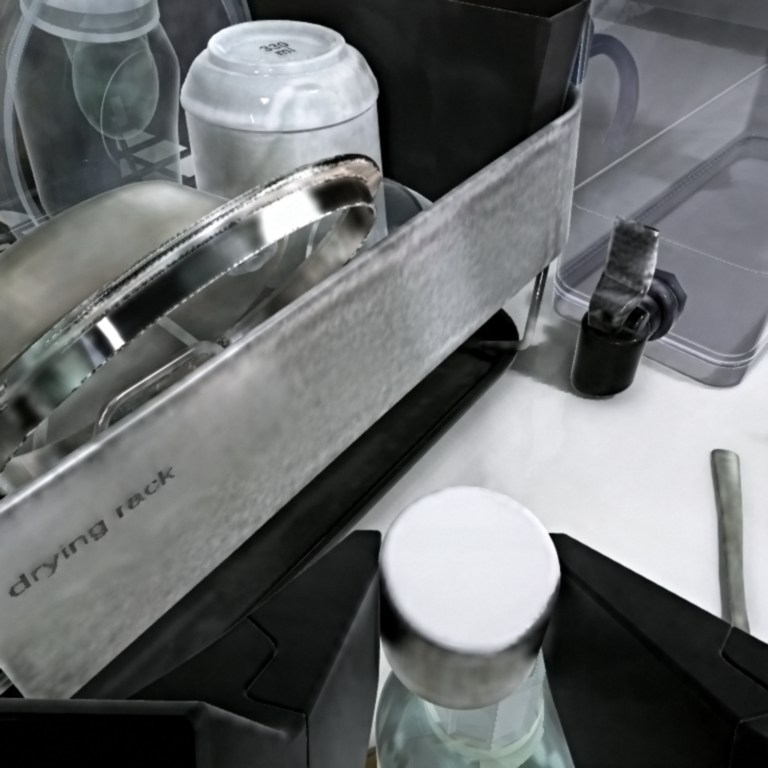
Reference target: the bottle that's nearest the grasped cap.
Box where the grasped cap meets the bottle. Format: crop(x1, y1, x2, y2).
crop(340, 468, 640, 768)
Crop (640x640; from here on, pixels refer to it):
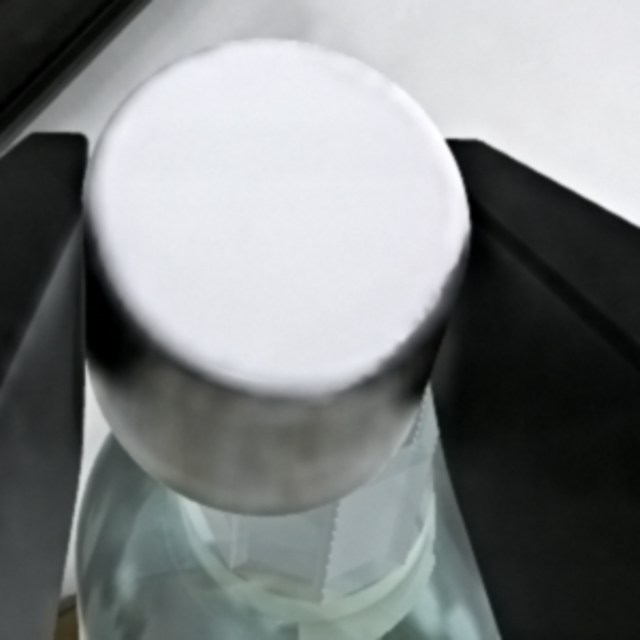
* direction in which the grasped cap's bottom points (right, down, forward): [0.02, 0.65, 0.76]
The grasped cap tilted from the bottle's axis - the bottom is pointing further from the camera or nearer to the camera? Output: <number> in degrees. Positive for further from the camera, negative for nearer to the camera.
7
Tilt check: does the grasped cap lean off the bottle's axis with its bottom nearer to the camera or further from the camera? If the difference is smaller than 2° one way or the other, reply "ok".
further
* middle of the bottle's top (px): (324, 369)
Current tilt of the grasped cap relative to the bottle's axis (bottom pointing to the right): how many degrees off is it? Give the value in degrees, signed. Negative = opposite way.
-2
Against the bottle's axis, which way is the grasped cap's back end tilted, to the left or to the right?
right
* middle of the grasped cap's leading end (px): (254, 341)
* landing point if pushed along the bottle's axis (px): (251, 367)
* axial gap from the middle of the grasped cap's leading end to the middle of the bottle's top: 4 mm
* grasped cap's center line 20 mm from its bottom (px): (274, 206)
